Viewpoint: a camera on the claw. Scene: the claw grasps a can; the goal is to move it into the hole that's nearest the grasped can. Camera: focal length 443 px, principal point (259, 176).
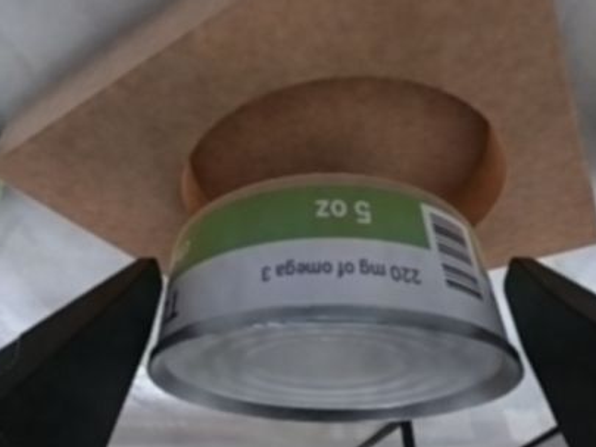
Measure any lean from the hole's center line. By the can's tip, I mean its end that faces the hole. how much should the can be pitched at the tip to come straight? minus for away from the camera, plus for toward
-1.5°

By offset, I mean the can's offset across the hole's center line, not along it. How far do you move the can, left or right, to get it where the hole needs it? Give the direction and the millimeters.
6.2 mm right
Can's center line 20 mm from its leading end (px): (323, 326)
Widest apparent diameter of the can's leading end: 289 px
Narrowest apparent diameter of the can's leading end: 143 px
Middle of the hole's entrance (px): (337, 202)
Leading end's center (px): (319, 257)
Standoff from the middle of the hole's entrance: 8.2 mm
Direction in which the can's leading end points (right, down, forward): [0.04, -0.78, 0.63]
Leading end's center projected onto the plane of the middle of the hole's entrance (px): (318, 234)
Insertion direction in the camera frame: [0.03, -0.76, 0.65]

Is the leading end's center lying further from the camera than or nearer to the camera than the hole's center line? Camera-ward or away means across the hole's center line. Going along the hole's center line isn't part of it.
Further

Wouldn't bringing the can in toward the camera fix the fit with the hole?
Yes
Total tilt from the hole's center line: 1.7 deg
